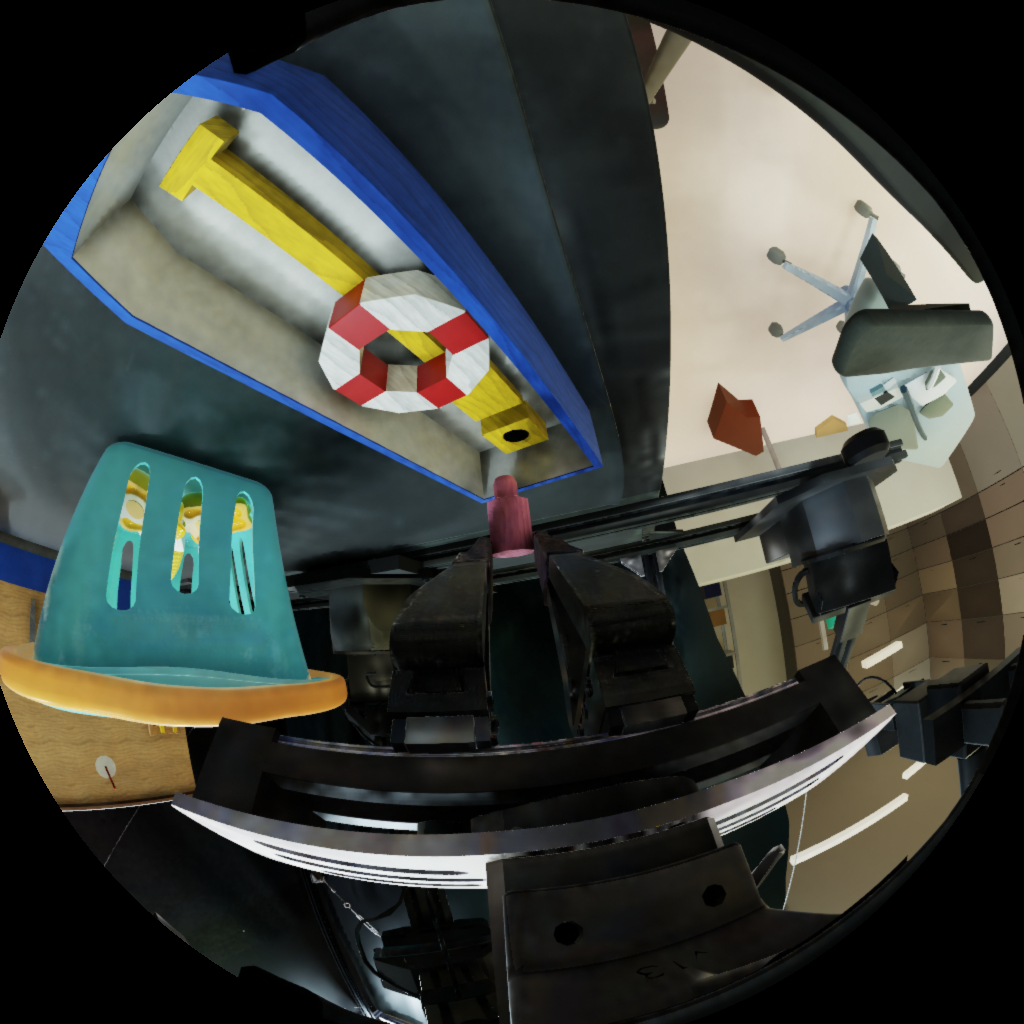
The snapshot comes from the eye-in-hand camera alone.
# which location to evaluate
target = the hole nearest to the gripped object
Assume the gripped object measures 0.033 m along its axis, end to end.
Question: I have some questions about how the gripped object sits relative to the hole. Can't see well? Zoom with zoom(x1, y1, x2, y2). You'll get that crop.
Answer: zoom(420, 400, 590, 570)
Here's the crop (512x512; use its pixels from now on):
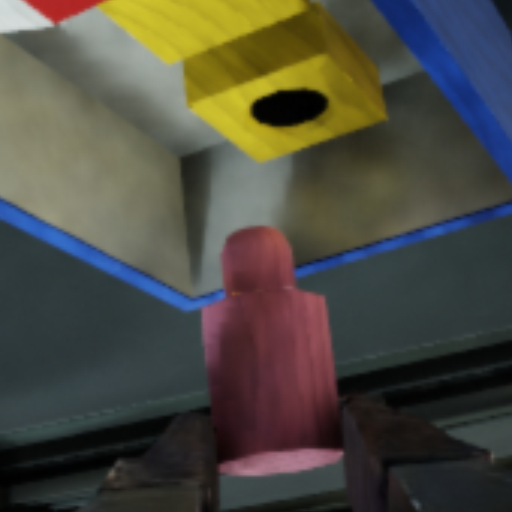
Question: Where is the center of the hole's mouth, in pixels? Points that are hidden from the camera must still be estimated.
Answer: (290, 113)
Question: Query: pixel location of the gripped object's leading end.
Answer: (253, 235)
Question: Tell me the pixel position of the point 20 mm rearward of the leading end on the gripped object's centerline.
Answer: (269, 370)
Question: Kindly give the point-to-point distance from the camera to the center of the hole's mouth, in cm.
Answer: 16.3 cm
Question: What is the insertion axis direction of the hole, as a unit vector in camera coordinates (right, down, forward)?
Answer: [-0.12, -0.94, 0.33]
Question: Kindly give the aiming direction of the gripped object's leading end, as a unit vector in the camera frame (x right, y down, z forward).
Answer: [-0.11, -0.96, 0.27]
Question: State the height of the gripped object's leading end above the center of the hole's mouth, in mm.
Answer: 16.1
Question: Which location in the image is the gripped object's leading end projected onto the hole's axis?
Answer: (304, 212)
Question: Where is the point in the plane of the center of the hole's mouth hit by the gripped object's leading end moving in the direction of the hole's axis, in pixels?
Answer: (241, 138)
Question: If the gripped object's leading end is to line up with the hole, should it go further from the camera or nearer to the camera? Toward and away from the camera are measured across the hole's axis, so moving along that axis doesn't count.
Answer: Nearer
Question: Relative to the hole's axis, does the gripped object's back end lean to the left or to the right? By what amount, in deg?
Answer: 0.5° left
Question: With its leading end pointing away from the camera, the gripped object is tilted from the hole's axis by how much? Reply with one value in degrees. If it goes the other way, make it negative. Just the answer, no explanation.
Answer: -3.1
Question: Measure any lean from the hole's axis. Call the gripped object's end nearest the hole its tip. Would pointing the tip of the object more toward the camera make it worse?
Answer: Yes
